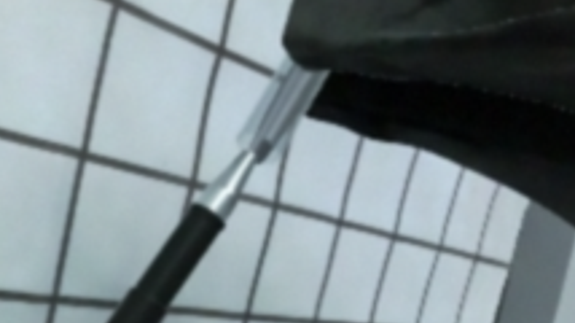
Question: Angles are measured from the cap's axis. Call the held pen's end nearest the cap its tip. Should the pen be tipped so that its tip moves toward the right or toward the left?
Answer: Its tip should move toward the left.
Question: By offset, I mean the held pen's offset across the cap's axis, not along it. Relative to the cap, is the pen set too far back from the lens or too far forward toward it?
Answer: Too far back from the lens, 2 mm.
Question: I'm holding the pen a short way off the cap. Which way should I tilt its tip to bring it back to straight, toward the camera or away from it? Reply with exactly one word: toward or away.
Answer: away
